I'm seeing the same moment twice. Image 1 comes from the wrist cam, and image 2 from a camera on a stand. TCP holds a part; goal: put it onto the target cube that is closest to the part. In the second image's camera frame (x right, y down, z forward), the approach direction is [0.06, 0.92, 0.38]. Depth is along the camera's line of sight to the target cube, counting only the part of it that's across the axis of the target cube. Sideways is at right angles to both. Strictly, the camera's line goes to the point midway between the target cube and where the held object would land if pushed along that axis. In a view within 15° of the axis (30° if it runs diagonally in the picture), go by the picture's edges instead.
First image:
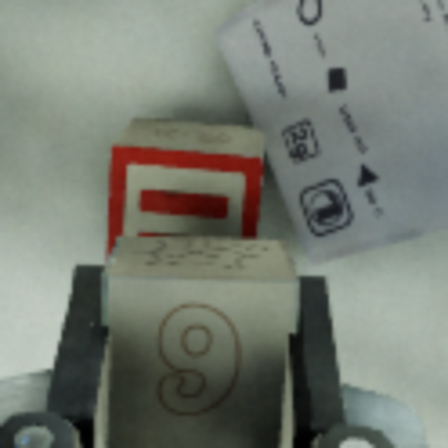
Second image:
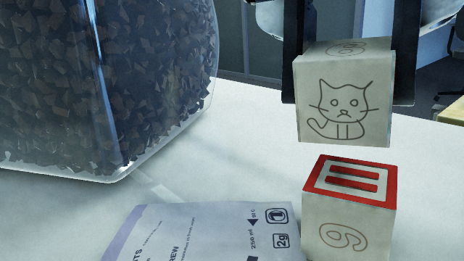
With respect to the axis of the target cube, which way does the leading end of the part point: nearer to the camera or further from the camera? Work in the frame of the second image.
Further
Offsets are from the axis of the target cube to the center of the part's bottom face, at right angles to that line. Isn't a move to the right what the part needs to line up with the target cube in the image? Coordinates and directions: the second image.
Yes
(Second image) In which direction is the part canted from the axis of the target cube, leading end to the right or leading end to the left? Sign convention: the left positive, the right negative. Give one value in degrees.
-4
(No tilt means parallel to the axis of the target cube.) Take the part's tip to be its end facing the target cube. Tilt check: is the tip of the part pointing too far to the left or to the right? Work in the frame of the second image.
right
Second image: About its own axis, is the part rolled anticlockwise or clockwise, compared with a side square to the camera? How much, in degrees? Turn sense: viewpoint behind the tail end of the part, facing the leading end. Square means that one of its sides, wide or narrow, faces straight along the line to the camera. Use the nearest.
Clockwise, 6 degrees
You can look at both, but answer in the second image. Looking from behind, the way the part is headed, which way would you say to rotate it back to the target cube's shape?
Clockwise.
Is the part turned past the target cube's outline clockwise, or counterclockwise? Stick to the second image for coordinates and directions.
counterclockwise
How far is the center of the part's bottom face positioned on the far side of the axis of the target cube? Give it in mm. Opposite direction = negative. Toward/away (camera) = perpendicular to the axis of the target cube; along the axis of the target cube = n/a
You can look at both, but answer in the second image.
13
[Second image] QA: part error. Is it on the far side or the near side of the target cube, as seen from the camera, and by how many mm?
Far side, 13 mm
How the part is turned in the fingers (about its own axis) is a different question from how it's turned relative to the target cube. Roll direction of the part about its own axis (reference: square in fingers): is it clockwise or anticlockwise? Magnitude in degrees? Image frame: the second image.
Anticlockwise, 1 degree
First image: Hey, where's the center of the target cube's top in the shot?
[182, 225]
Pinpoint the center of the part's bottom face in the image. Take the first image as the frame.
[198, 315]
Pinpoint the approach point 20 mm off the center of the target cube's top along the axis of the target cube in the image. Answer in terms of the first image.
[172, 258]
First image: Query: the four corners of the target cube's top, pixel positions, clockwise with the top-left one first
[110, 144], [264, 156], [252, 304], [103, 291]
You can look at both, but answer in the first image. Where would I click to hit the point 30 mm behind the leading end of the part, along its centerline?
[198, 369]
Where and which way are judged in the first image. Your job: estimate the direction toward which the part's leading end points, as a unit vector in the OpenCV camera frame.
[-0.05, -0.13, 0.99]
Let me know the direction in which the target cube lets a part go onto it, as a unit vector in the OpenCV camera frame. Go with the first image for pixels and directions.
[0.02, -0.23, 0.97]
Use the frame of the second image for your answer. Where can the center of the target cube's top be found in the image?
[352, 176]
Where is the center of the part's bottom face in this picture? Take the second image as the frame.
[345, 126]
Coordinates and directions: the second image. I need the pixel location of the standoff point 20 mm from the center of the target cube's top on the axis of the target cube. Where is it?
[357, 124]
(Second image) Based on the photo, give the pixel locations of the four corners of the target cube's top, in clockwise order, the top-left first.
[320, 152], [398, 164], [397, 209], [300, 189]
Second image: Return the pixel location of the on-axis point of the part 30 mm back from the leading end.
[345, 48]
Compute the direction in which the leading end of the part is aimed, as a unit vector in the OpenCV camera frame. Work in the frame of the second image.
[0.16, 0.89, 0.43]
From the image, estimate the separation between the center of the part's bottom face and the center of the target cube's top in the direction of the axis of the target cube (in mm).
14 mm
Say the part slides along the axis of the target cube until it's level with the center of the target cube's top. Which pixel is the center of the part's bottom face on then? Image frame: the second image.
[343, 159]
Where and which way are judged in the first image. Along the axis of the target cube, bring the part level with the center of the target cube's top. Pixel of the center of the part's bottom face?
[203, 289]
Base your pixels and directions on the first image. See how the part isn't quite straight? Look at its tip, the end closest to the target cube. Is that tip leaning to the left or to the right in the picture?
Left
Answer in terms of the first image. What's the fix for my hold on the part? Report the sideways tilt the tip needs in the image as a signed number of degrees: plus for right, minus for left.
2°
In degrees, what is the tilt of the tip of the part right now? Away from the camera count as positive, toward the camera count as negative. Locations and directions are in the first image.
+6°
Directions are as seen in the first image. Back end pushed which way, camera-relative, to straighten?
Away from the camera.
